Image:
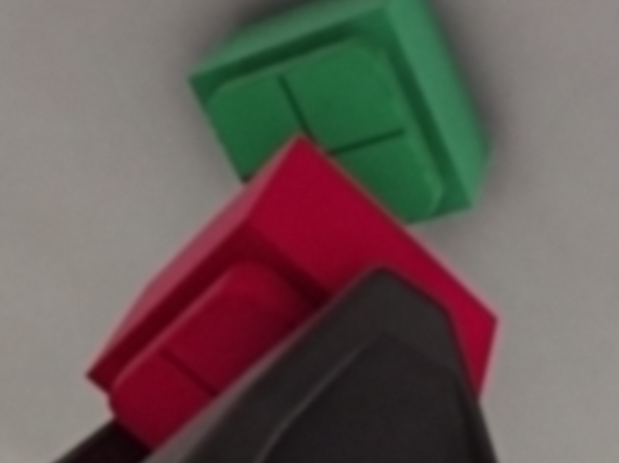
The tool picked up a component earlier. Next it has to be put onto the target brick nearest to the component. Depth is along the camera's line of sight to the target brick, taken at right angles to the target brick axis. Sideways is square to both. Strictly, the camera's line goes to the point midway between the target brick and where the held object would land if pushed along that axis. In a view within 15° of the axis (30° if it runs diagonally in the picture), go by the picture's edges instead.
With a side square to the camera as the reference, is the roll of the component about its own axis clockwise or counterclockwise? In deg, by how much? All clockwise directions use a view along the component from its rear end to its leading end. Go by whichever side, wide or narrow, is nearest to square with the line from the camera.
20 deg clockwise

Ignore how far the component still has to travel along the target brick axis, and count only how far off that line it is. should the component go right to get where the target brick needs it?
no

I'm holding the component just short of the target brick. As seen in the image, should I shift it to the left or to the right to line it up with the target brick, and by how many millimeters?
To the left, 8 mm

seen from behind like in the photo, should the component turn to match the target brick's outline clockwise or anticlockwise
clockwise

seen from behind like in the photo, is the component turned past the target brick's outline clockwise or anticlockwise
anticlockwise

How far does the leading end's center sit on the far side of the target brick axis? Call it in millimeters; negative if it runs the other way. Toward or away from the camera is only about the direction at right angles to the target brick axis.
3

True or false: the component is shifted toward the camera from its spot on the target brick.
False

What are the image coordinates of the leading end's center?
(315, 300)

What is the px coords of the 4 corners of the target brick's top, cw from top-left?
(195, 101), (367, 41), (444, 215), (278, 258)

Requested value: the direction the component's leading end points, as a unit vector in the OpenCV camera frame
[0.29, -0.61, 0.74]

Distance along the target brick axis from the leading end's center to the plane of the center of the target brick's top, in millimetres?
24 mm

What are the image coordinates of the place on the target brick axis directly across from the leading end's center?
(265, 247)

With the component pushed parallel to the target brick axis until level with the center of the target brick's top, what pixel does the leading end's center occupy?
(362, 203)
